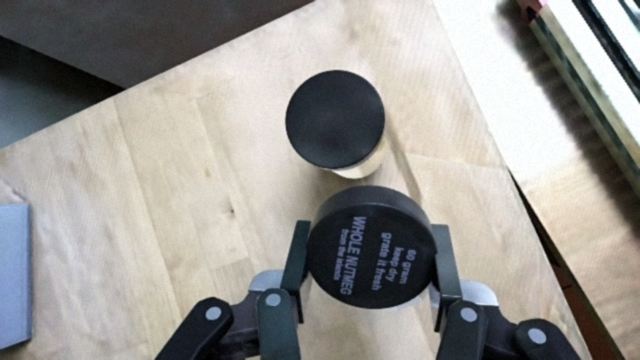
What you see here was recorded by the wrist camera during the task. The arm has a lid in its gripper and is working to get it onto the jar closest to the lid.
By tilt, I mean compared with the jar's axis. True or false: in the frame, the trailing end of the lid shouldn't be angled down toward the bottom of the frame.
True

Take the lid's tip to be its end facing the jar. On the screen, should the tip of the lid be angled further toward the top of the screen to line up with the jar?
No

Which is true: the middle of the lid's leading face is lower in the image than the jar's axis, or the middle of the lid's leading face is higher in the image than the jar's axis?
Higher

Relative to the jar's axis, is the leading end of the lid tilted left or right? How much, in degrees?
3 deg left
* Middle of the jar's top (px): [389, 260]
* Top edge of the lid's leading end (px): [369, 184]
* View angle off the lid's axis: 35 deg
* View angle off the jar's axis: 8 deg

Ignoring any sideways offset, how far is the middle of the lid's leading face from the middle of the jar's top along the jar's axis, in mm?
Unclear from nearly end-on: about 9 to 29 mm. A look from the side would help.
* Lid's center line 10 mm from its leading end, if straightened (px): [368, 241]
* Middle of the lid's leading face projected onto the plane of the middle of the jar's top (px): [372, 236]
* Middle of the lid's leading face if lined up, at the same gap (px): [388, 266]
